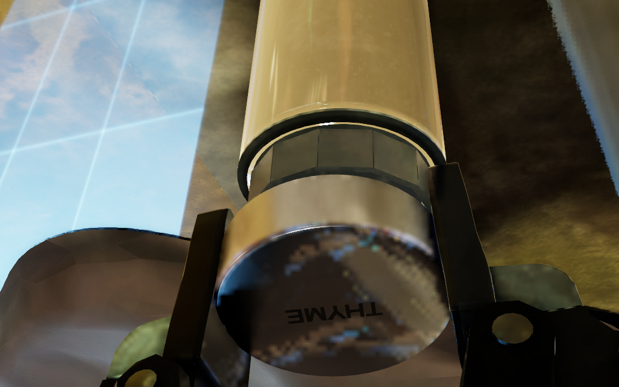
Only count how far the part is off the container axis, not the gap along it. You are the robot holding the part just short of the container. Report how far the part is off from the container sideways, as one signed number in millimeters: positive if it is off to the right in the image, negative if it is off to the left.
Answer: -1.6 mm
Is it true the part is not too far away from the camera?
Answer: No
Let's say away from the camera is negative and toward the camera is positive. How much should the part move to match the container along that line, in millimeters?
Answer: +3.2 mm
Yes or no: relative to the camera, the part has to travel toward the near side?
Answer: Yes
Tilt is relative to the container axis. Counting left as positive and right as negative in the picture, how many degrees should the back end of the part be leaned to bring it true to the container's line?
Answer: 2°
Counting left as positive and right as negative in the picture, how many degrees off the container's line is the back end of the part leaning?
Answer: -2°
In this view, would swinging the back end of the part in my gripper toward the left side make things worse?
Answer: No
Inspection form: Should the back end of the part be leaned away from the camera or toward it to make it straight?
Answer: The back end should be leaned 13° away from the camera.
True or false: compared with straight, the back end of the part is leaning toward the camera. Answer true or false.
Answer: true
